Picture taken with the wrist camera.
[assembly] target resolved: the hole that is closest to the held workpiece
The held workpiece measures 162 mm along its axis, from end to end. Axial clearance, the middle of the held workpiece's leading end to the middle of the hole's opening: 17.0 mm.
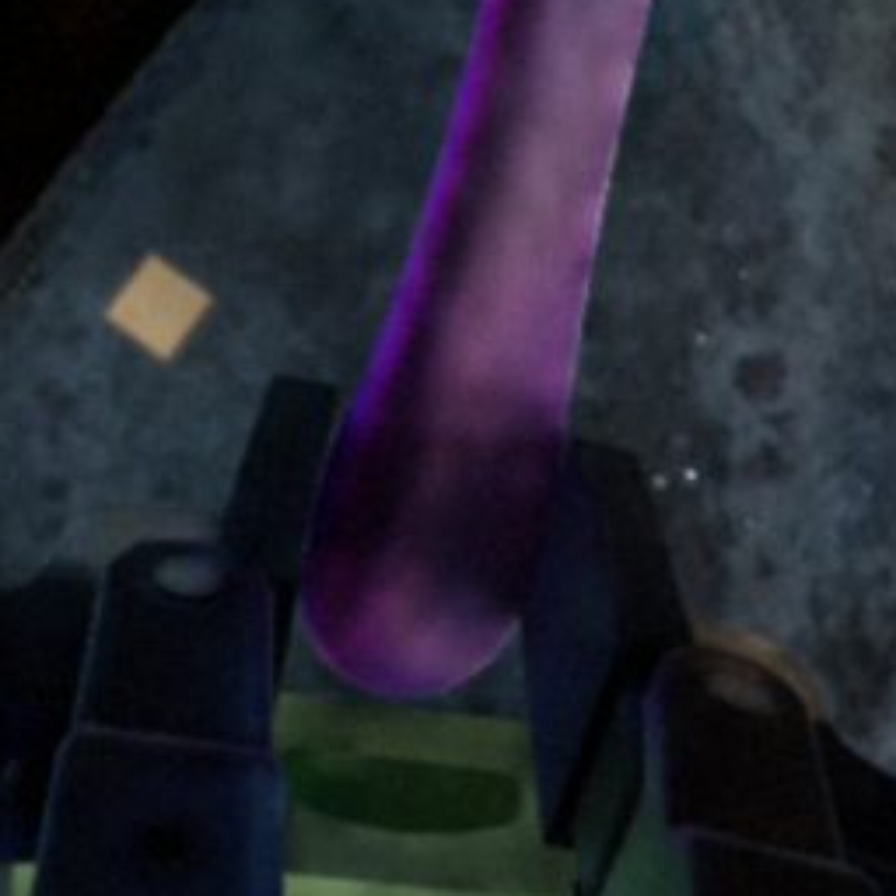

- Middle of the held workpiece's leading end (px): [395, 675]
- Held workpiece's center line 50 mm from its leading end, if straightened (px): [505, 232]
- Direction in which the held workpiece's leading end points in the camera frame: [-0.18, 0.77, 0.62]
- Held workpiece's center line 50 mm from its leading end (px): [496, 264]
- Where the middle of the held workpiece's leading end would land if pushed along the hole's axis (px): [366, 794]
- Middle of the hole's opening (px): [403, 794]

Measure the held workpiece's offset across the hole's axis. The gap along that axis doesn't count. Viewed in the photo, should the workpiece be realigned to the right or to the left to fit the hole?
Right

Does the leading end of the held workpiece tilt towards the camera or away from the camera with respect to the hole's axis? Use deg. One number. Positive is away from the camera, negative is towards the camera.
10
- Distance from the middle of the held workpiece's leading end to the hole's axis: 4.5 mm
